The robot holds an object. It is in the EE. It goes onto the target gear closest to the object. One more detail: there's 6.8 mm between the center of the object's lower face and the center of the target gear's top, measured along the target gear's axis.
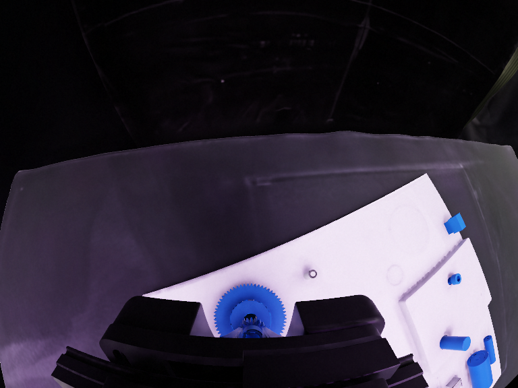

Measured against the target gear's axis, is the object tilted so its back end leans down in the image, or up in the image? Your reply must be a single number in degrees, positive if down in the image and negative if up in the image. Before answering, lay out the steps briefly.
Leading end at x=252, y=330
10 mm back along its center line: x=252, y=334
If it were straight, that would be at x=252, y=332
The difference has a component of 2.3 px down in the image
At about 1.27 px/mm, that's 2.3 / 1.27 = 1.8 mm
Its back end leans asin(1.8 / 10) = 10° that way, so its leading end points up in the image
Final answer: 10
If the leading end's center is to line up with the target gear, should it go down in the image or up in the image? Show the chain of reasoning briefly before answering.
Leading end at x=252, y=330, target gear at x=250, y=319
Gap along the axis ≈ 6.8 mm
Pushed straight on, it lands at x=251, y=328
Its miss has a component of 9.4 px down in the image
Scale that way ≈ 1.17 px/mm
Offset = 9.4 / 1.17 = 8.0 mm
Final answer: Up
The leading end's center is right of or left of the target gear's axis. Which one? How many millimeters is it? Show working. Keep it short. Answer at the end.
Leading end at x=252, y=330, target gear at x=250, y=319
Gap along the axis ≈ 6.8 mm
Pushed straight on, it lands at x=251, y=328
Its miss has a component of 1.2 px right
Scale that way ≈ 1.25 px/mm
Offset = 1.2 / 1.25 = 1.0 mm
Final answer: Right, 1.0 mm
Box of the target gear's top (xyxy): [229, 299, 271, 338]
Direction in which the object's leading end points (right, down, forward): [-0.05, 0.27, 0.96]
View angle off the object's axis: 19 degrees
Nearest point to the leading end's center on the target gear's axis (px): x=250, y=320
